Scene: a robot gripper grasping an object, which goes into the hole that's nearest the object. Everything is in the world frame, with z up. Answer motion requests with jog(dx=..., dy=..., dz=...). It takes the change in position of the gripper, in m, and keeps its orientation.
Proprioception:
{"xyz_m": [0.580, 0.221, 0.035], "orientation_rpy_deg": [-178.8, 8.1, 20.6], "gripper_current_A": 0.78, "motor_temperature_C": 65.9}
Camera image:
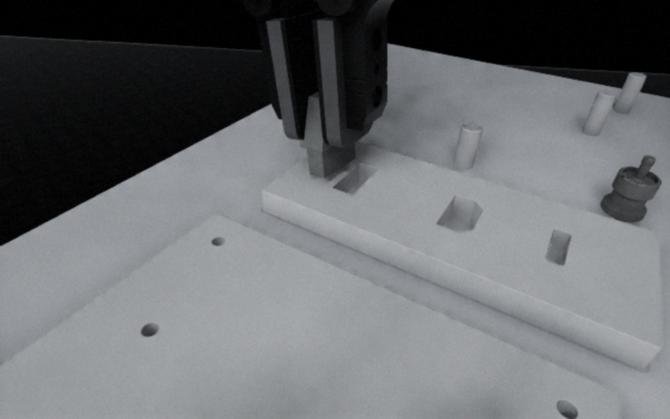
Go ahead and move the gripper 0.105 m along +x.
jog(dx=0.105, dy=0.000, dz=0.000)
